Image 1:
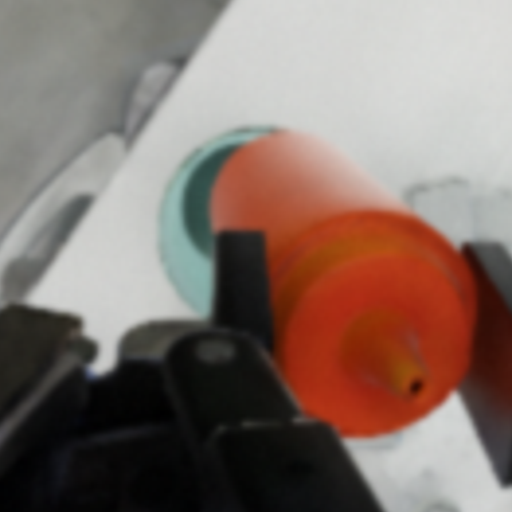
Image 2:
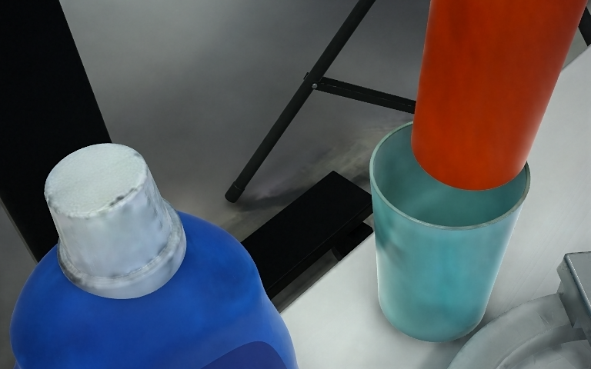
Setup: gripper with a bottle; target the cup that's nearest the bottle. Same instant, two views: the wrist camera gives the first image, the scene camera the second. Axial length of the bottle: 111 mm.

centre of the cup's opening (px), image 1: (262, 232)
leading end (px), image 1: (287, 207)
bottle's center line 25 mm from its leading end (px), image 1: (305, 234)
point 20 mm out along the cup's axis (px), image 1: (269, 243)
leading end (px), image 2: (468, 145)
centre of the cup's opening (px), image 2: (448, 168)
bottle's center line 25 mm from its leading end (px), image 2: (483, 86)
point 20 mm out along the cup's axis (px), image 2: (455, 117)
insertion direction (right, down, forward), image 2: [0.07, 0.69, 0.72]
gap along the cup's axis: 4.4 mm
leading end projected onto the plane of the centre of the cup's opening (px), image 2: (466, 156)
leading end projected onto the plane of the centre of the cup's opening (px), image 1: (285, 205)
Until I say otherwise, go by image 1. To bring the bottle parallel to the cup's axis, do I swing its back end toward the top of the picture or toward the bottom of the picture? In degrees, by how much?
up, 7°
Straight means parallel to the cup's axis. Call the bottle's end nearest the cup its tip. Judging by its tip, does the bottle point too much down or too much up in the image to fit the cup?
up
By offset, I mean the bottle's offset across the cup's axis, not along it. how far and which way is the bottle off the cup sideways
5.1 mm right
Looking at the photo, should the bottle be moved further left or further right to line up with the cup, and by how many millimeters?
Further left, 5.1 mm
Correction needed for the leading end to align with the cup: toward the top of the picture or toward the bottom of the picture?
down
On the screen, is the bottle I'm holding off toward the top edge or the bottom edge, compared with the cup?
top
